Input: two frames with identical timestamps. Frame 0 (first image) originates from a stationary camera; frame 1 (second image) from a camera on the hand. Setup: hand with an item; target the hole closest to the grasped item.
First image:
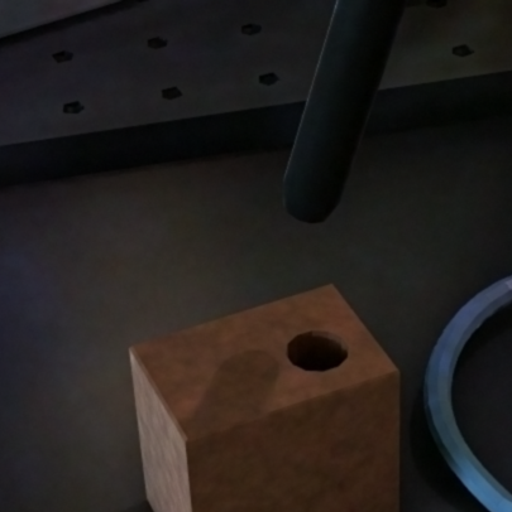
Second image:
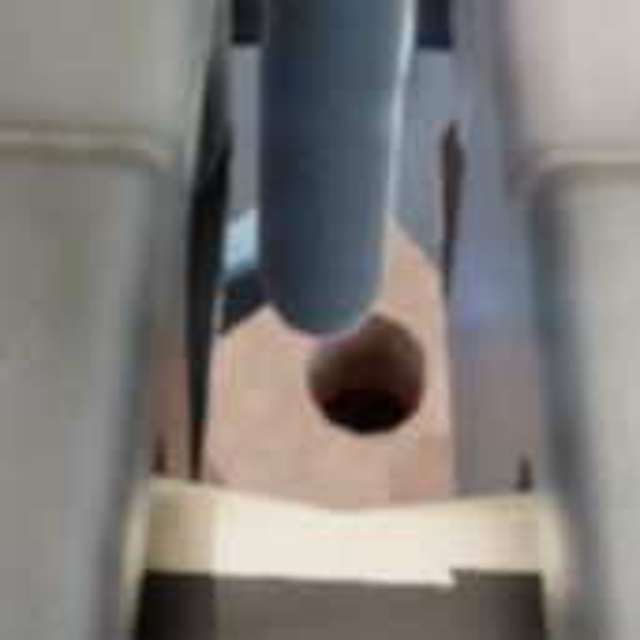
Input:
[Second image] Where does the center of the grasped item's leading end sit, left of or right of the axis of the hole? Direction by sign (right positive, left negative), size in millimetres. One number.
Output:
-4.2
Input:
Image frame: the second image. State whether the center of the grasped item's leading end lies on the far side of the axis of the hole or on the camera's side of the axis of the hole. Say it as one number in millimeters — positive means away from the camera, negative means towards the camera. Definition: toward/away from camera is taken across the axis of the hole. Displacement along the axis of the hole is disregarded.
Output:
-2.1
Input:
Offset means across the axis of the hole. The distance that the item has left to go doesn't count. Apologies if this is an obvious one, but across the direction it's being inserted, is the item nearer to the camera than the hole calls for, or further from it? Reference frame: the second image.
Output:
nearer
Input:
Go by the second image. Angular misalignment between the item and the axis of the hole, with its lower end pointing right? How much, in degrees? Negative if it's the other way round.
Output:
-1
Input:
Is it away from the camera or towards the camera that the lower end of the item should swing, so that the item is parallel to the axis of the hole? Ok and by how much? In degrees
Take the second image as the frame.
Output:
Away, 16 deg
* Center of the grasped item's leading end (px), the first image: (307, 206)
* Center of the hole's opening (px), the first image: (317, 350)
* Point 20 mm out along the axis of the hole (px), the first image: (314, 266)
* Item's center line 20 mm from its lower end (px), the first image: (334, 120)
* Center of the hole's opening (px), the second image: (367, 373)
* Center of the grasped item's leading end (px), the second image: (320, 291)
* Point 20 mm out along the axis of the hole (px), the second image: (369, 307)
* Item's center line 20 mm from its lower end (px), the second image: (326, 143)
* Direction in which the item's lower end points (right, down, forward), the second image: [0.00, 0.74, 0.68]
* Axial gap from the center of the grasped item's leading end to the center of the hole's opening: 30.2 mm
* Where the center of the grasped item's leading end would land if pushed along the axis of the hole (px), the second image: (322, 394)
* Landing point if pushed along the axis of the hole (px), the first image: (311, 335)
